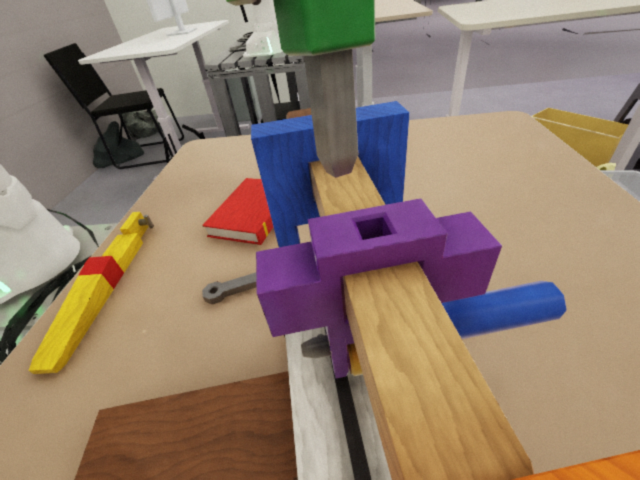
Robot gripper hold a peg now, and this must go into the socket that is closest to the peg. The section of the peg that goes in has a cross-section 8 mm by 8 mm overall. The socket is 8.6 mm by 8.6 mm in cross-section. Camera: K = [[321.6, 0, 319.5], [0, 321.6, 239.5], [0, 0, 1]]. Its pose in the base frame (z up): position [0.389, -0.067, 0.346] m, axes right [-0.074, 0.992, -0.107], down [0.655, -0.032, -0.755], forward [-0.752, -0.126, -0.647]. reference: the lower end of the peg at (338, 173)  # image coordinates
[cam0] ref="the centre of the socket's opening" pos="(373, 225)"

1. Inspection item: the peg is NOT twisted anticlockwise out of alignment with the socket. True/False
False
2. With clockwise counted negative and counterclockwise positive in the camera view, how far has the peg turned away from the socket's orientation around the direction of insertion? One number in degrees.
+19°
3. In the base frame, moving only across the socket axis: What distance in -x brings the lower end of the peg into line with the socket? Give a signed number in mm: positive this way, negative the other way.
-2.6
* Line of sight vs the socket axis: 52°
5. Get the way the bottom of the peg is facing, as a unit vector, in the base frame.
[0.12, 0.03, -0.99]
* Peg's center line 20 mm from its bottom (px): (331, 91)
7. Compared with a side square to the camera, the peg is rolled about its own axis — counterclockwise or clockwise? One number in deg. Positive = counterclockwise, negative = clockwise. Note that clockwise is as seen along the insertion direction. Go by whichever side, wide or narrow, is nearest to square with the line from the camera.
28
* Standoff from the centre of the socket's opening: 16.1 mm
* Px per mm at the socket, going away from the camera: 2.2
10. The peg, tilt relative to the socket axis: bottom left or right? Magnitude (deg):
1° right
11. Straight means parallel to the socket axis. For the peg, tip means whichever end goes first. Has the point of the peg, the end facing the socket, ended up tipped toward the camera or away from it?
Toward the camera
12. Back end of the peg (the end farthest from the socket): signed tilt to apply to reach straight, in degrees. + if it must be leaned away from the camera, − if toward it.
-7°
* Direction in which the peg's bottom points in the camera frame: [0.12, 0.83, 0.55]
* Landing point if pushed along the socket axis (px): (342, 221)
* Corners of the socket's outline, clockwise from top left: (353, 219), (384, 213), (394, 232), (361, 238)
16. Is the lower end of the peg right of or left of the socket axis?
Left
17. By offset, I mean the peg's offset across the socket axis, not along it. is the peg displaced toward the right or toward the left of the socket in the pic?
toward the left
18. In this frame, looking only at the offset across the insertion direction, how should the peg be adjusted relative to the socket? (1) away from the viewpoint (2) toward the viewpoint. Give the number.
2
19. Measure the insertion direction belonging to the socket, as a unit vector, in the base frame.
[0.00, 0.00, -1.00]
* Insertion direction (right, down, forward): [0.11, 0.75, 0.65]
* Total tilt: 7°
